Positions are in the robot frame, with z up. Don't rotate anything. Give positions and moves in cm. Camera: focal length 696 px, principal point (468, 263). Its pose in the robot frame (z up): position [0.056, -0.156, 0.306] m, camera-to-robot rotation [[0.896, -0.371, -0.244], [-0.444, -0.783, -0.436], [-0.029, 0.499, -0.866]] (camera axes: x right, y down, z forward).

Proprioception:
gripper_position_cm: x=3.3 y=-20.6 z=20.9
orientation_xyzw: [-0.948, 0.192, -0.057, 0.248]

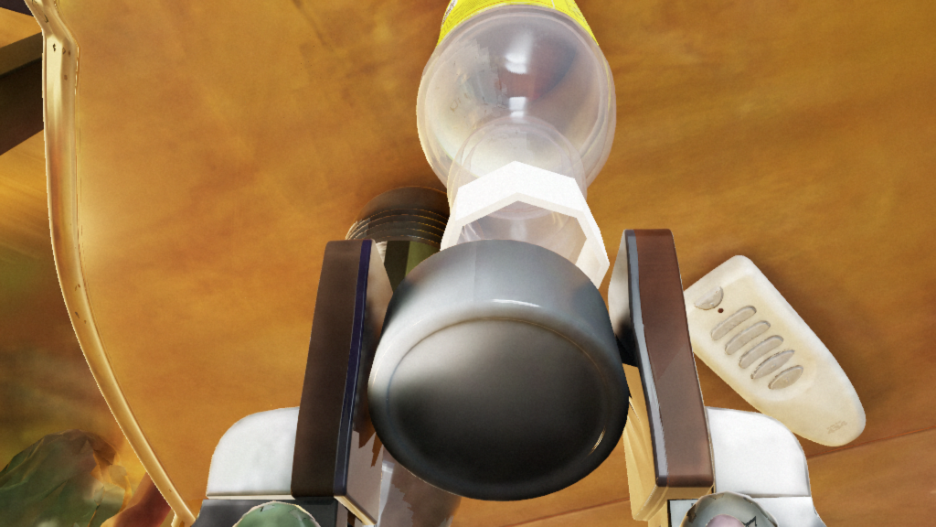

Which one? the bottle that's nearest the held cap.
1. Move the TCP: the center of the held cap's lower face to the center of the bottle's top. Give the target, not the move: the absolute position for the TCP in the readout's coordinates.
x=3.8 y=-20.6 z=19.2
